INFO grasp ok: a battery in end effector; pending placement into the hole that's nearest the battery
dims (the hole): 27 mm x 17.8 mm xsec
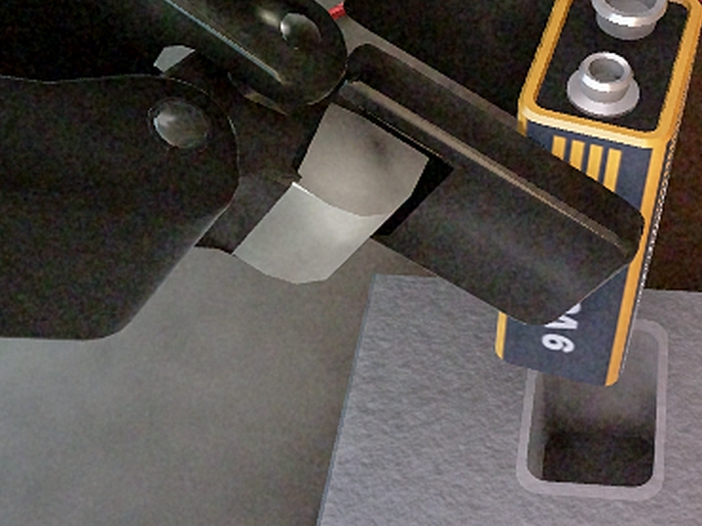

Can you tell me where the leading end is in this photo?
[575, 300]
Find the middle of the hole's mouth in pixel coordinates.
[594, 402]
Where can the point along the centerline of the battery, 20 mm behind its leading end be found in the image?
[591, 200]
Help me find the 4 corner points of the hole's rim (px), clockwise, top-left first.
[542, 324], [659, 331], [653, 488], [524, 479]
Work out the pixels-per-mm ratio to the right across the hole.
6.9
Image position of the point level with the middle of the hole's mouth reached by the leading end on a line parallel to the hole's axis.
[576, 397]
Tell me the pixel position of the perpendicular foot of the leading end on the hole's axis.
[594, 305]
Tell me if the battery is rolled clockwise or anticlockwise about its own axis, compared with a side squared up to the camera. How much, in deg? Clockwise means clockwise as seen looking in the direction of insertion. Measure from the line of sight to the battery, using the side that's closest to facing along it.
Clockwise, 6 deg
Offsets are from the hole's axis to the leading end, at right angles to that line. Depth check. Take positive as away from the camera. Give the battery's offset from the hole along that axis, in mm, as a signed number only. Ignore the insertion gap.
+0.9
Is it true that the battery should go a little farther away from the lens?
No
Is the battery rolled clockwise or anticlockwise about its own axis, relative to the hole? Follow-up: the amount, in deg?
Clockwise, 9 deg
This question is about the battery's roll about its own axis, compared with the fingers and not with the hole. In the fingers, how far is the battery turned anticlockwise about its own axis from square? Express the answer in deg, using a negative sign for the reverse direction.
-4
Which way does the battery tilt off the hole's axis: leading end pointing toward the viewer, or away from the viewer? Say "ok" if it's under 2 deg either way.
ok
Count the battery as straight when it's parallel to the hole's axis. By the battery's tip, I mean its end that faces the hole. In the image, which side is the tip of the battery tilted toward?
Left
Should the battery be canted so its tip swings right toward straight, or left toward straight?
Right
